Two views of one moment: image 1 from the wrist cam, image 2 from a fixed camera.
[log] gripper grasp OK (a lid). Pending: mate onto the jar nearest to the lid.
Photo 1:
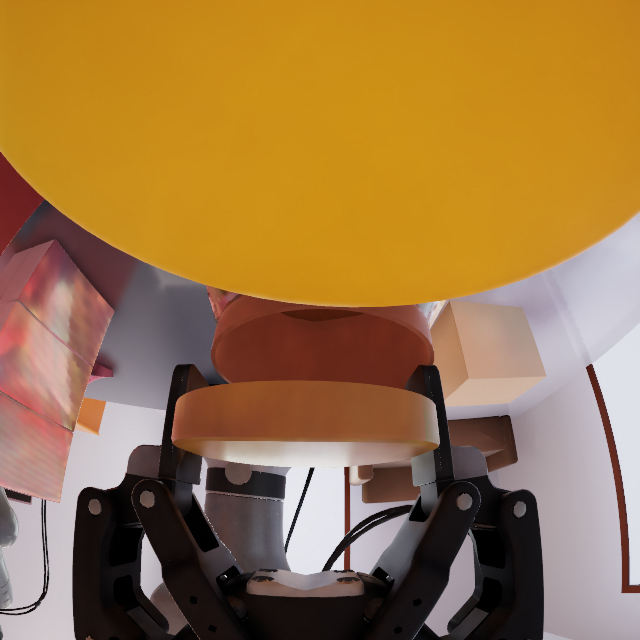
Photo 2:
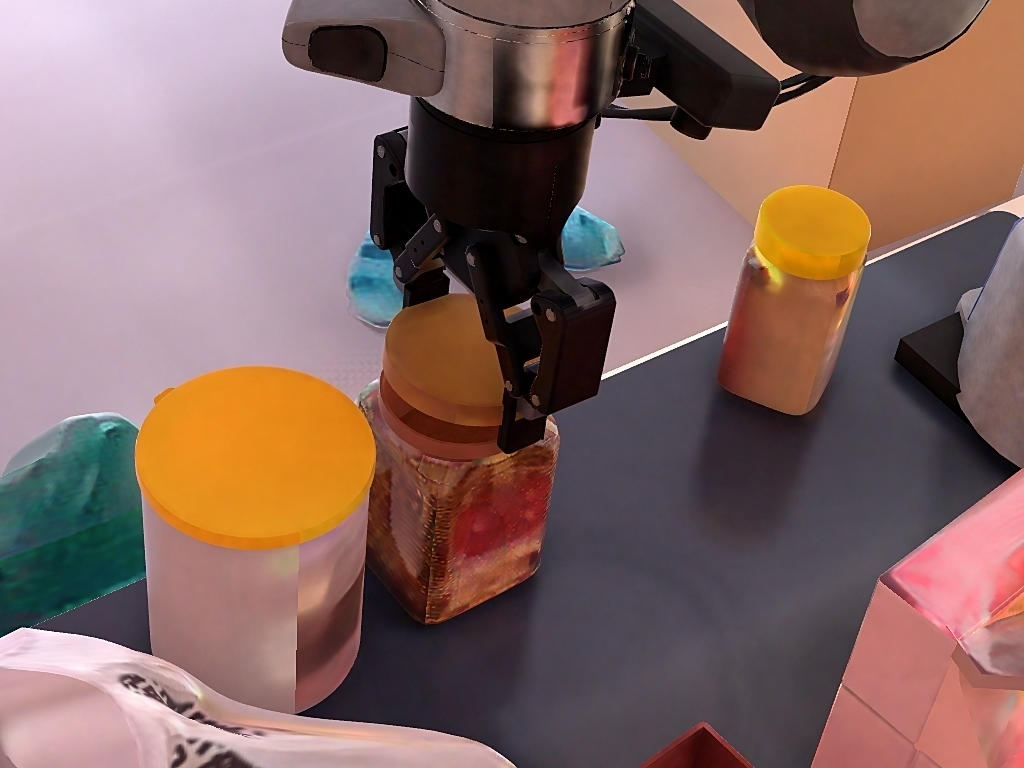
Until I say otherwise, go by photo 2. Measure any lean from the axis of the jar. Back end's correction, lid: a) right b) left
b
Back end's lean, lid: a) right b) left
a
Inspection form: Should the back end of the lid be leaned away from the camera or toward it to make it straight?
The back end should be leaned 3.6° toward the camera.
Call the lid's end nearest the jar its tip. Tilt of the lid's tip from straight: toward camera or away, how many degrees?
Toward, 3.6°
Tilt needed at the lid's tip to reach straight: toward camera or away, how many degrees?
Away, 3.6°
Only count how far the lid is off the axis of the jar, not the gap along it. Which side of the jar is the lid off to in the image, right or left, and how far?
Right, 3.2 mm
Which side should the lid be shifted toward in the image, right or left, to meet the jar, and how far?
Left, 3.2 mm
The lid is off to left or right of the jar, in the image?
Right
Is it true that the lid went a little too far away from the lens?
No
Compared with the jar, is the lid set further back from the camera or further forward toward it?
Further forward
